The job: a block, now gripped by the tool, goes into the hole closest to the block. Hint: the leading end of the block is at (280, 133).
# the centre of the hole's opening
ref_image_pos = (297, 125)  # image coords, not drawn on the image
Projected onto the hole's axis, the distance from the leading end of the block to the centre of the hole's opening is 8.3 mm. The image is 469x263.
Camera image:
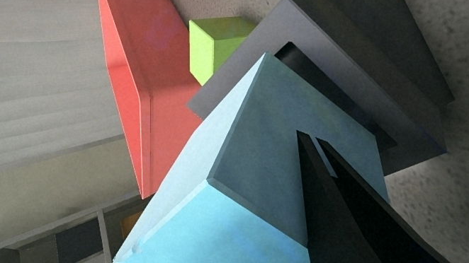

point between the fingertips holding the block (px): (258, 165)
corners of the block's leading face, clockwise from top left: (267, 49), (376, 135), (289, 197), (193, 131)
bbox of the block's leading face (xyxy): [193, 49, 376, 197]
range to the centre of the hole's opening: 12.9 cm
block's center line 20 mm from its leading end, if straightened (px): (261, 171)
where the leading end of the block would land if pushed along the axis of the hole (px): (286, 120)
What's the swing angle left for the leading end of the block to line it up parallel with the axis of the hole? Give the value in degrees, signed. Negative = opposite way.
-9
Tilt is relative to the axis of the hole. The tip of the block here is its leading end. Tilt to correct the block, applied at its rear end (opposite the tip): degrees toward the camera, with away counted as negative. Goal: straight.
-7°
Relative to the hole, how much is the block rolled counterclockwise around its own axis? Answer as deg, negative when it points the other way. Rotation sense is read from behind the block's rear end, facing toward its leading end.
2
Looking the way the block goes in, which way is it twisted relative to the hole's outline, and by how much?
Counterclockwise, 2°
